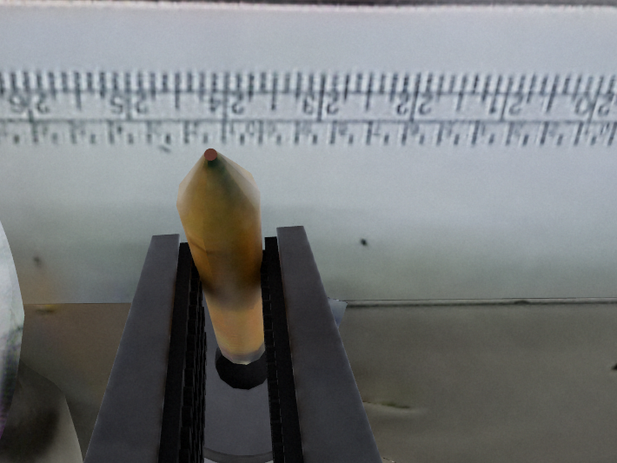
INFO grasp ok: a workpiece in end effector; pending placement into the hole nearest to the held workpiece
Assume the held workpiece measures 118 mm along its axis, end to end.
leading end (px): (242,339)
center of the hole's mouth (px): (243,359)
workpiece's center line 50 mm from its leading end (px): (234,292)
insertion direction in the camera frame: [-0.05, 0.41, 0.91]
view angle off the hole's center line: 12.3 degrees
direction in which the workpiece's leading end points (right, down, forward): [0.01, 0.35, 0.94]

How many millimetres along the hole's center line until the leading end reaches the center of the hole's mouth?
Can't tell exactly from nearly end-on: probably 23 to 49 mm. A side view would help.
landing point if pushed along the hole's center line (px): (239,369)

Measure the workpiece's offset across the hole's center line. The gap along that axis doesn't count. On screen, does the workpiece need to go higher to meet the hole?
Yes

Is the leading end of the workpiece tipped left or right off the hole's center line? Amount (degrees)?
right, 3.2 degrees

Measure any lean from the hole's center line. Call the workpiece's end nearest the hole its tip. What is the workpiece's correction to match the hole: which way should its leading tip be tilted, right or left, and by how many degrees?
Left, 3.2 degrees

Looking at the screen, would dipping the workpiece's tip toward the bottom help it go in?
Yes

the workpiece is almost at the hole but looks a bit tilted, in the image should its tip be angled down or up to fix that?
its tip should be angled down.

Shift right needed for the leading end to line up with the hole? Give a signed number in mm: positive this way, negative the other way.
+1.1

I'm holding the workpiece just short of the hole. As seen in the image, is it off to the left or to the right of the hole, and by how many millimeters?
To the left, 1.1 mm
